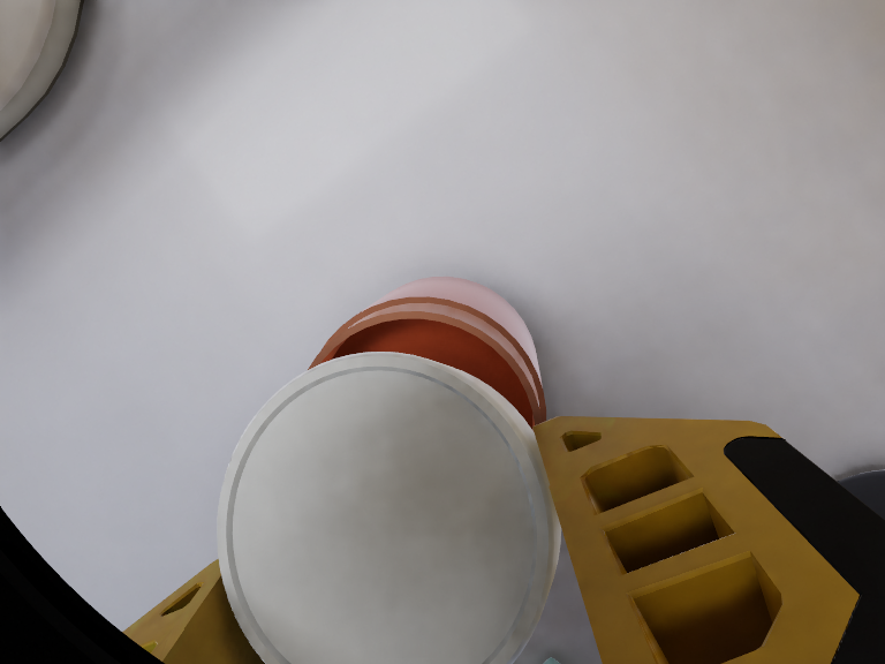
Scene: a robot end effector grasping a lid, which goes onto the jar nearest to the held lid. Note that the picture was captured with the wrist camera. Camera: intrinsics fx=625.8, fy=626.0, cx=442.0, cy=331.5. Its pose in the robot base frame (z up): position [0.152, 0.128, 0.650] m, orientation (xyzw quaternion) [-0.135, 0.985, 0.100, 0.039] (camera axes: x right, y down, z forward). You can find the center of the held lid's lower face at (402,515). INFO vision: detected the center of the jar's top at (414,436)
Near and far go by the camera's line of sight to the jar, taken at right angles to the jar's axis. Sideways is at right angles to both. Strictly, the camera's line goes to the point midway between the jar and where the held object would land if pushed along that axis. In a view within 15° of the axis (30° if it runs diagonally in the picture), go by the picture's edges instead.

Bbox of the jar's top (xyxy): [293, 311, 542, 552]
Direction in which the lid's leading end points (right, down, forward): [0.25, 0.13, 0.96]
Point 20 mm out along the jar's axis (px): (396,479)
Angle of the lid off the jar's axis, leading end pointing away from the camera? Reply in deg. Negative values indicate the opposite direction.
14
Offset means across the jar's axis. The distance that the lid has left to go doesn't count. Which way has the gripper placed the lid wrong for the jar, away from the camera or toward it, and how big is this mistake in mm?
Away from the camera, 9.2 mm.
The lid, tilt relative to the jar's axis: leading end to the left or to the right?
Right
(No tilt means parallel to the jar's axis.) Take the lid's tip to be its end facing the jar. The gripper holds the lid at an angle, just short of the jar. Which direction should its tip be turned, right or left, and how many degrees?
Left, 15 degrees
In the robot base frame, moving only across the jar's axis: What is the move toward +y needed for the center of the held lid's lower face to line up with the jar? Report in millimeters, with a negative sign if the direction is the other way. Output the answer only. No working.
-9.4
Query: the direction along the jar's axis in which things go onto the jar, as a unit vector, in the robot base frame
[0.00, 0.00, -1.00]
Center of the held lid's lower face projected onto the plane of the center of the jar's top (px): (413,483)
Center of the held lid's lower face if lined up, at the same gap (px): (403,463)
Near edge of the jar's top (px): (459,318)
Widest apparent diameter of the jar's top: 253 px
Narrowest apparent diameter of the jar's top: 237 px
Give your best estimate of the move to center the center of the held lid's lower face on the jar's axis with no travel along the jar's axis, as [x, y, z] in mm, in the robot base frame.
[2.2, -9.4, 0.0]
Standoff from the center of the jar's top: 13.2 mm
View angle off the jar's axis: 22°
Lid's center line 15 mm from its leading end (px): (371,530)
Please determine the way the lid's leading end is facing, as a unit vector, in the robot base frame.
[-0.23, 0.26, -0.94]
